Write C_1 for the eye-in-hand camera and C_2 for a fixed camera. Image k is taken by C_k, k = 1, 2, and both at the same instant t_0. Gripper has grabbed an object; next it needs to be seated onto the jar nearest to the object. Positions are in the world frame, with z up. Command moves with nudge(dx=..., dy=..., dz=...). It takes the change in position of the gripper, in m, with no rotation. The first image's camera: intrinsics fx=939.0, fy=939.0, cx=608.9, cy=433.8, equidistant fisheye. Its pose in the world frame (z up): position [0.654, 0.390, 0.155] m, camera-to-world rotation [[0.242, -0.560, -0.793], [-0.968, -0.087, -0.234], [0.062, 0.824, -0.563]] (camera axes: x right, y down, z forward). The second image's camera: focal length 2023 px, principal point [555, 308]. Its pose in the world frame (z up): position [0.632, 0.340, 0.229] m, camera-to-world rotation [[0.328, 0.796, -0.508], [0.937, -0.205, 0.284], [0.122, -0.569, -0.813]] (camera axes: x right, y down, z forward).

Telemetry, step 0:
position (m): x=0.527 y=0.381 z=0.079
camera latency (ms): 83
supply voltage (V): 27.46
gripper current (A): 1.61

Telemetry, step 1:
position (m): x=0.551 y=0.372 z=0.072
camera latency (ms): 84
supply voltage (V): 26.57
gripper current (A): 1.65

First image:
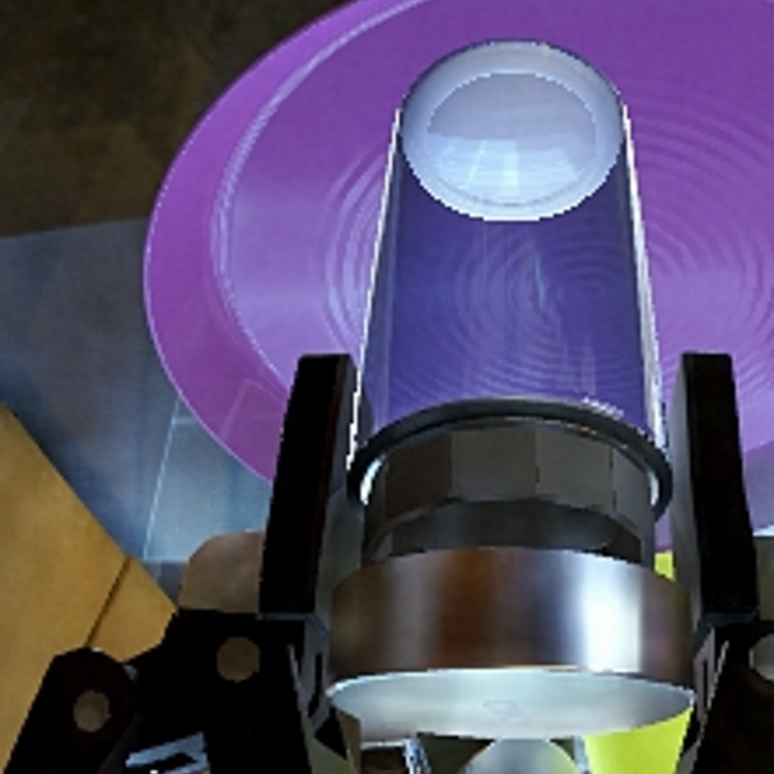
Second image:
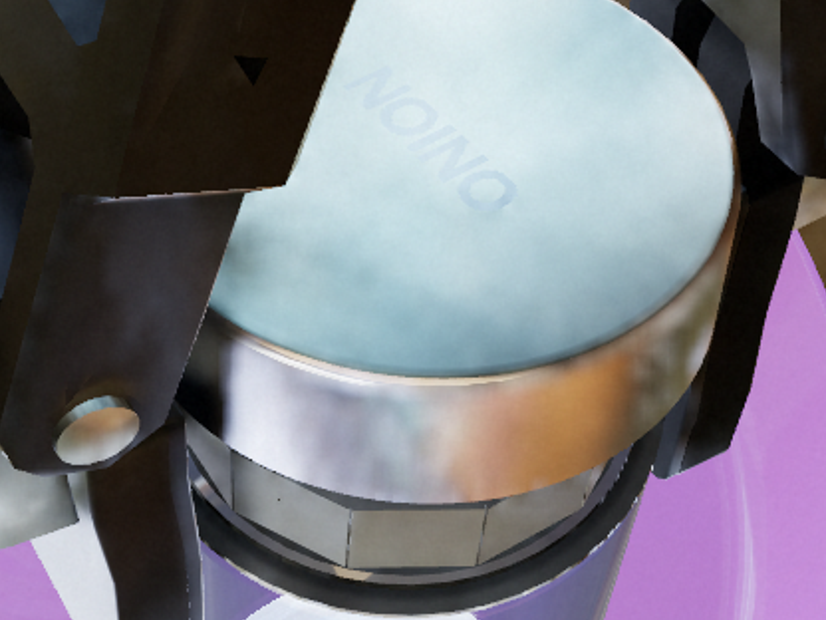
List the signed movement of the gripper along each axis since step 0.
x=0.024 y=-0.009 z=-0.007
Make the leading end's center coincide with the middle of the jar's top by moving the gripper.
nudge(dx=-0.002, dy=0.000, dz=-0.007)
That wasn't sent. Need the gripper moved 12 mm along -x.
nudge(dx=-0.012, dy=0.000, dz=0.000)
